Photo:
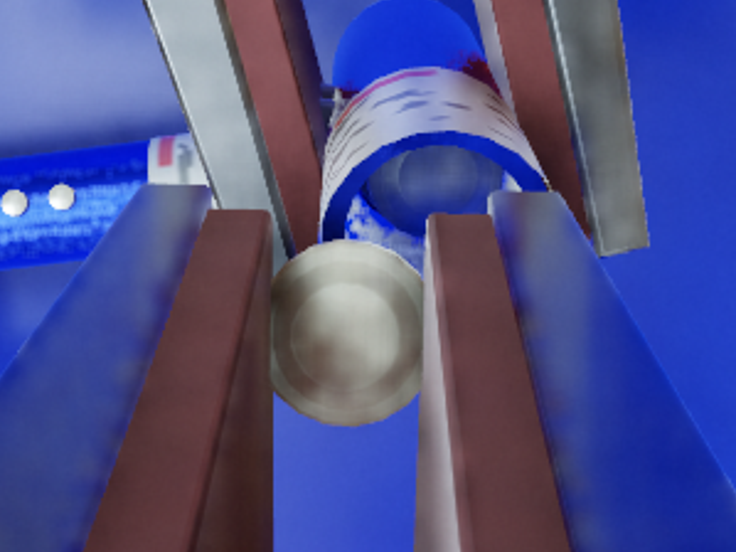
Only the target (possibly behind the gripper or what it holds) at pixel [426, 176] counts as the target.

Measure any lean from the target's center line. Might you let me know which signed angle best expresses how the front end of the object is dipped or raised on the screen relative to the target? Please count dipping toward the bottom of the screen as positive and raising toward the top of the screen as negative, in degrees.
+14°

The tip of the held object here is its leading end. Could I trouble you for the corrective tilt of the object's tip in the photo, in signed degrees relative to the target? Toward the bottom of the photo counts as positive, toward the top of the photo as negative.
-14°

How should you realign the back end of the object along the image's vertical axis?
Tilt it down

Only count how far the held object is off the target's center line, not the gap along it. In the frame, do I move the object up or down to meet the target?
up

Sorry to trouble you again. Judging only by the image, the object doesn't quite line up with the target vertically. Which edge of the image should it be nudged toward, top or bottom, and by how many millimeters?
Top, 2.1 mm

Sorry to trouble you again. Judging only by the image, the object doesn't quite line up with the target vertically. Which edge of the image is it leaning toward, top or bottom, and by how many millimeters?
Bottom, 2.1 mm

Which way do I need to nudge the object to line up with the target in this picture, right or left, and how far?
Right, 4.5 mm

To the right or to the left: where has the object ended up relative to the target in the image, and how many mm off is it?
To the left, 4.5 mm

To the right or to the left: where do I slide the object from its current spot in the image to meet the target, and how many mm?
To the right, 4.5 mm
